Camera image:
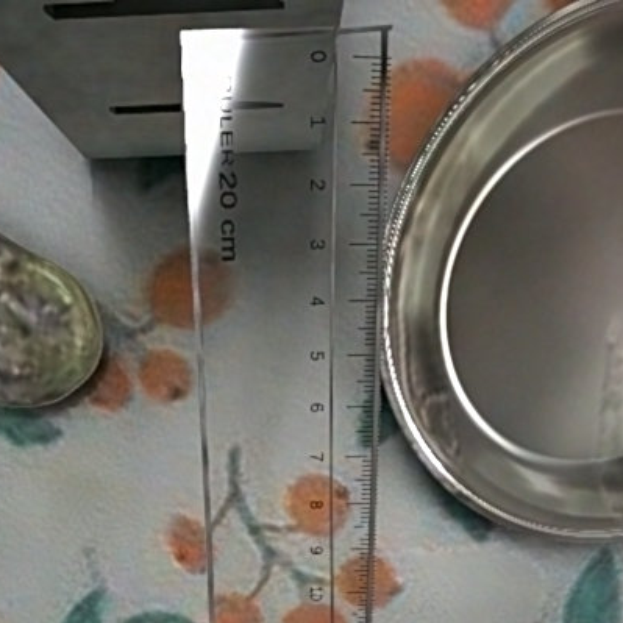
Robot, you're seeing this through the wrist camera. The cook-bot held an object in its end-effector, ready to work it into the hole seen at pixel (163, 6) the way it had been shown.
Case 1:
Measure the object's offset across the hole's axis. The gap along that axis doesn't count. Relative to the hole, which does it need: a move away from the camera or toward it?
toward
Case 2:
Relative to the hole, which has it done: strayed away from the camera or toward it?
away
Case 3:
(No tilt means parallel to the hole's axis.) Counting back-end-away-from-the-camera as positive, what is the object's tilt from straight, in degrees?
-1.9 degrees
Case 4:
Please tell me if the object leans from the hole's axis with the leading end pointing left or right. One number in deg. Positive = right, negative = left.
+0.5
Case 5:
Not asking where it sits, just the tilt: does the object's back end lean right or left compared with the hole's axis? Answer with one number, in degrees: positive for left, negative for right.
+0.5
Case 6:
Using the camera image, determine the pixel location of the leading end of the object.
[284, 26]
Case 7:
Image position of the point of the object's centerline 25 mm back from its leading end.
[286, 189]
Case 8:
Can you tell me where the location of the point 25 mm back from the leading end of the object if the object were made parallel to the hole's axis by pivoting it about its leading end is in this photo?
[287, 190]
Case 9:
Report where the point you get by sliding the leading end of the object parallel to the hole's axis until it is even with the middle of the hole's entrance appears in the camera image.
[284, 10]
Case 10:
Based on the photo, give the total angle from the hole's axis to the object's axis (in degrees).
1.9
